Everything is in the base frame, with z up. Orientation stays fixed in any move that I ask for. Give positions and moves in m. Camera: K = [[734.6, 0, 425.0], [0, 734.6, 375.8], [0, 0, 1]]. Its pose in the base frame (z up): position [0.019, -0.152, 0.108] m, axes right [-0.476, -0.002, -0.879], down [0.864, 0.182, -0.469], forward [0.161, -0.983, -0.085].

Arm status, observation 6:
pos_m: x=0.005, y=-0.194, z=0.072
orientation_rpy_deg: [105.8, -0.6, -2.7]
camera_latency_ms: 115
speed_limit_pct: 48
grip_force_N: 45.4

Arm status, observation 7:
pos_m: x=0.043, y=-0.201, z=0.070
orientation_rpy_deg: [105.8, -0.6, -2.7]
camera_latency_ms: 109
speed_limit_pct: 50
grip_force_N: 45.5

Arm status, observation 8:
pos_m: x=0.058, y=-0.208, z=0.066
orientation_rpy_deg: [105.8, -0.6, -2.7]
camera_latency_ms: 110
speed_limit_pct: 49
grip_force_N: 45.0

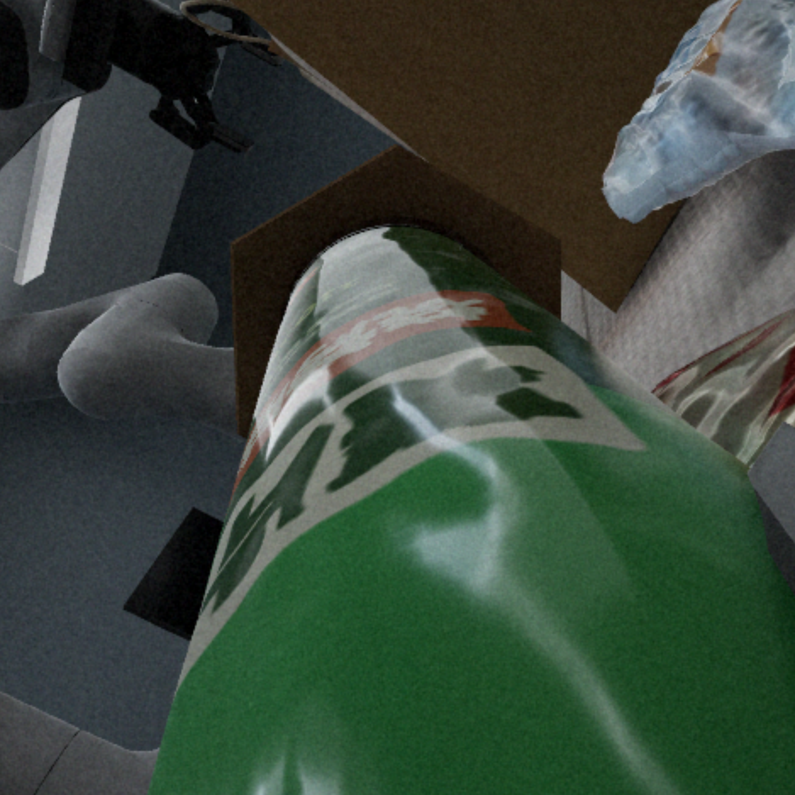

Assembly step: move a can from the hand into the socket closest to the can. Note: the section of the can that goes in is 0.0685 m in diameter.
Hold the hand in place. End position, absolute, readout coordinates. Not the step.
x=0.058, y=-0.208, z=0.066
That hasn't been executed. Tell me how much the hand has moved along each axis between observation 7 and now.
x=0.015, y=-0.007, z=-0.004
